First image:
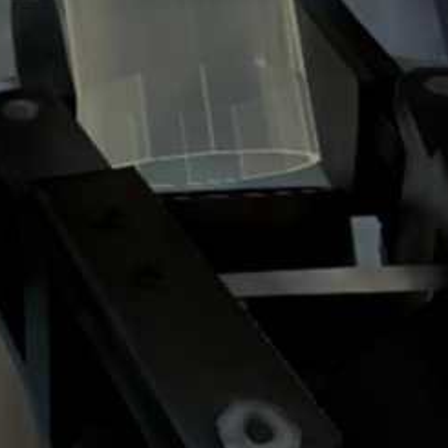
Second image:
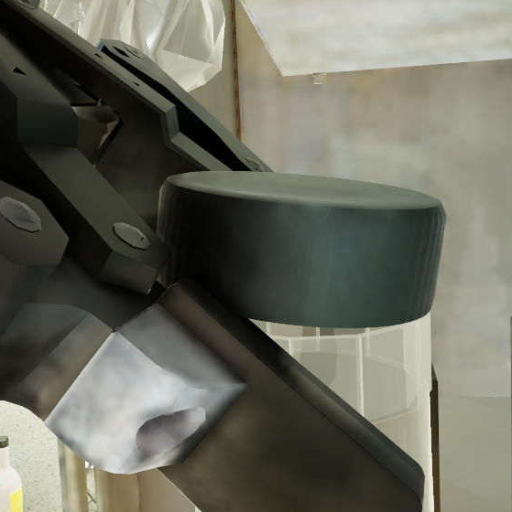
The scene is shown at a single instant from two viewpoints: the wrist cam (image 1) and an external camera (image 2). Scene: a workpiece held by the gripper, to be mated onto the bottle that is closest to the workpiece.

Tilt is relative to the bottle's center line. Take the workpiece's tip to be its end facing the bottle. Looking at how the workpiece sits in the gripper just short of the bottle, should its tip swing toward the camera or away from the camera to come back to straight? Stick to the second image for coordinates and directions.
Its tip should swing 2° toward the camera.
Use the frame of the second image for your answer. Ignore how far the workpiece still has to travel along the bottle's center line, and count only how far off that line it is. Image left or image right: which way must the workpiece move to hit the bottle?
Image right
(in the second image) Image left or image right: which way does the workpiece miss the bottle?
Image left
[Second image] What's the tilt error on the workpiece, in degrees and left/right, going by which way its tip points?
8° left
